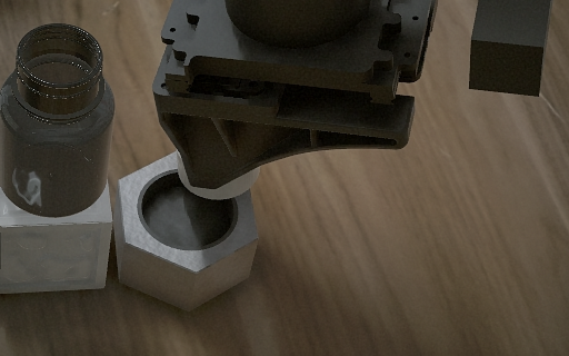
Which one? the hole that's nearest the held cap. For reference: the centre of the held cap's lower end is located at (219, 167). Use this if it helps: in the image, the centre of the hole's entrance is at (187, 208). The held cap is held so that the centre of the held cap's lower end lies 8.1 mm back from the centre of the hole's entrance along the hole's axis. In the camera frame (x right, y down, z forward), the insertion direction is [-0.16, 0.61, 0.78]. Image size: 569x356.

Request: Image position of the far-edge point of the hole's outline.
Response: (195, 173)
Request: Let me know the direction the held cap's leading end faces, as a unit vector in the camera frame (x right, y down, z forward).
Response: [0.00, 0.62, 0.78]
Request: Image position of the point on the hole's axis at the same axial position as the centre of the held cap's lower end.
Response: (189, 198)
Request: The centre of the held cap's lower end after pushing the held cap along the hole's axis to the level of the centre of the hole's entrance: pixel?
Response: (216, 178)
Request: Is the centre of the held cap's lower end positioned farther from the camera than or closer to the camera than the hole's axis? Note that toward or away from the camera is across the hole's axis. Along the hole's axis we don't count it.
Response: farther
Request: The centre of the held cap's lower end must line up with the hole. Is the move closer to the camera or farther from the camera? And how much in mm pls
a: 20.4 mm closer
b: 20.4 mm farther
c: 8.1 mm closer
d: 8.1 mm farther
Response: a
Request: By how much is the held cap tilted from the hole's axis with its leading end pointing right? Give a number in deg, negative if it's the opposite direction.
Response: 9.4
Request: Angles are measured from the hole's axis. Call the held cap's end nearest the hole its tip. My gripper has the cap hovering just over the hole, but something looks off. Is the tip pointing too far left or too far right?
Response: Too far right.
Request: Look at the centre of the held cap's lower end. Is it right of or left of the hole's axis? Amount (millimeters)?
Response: right, 10.2 mm
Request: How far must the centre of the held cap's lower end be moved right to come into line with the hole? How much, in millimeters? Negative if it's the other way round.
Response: -10.2
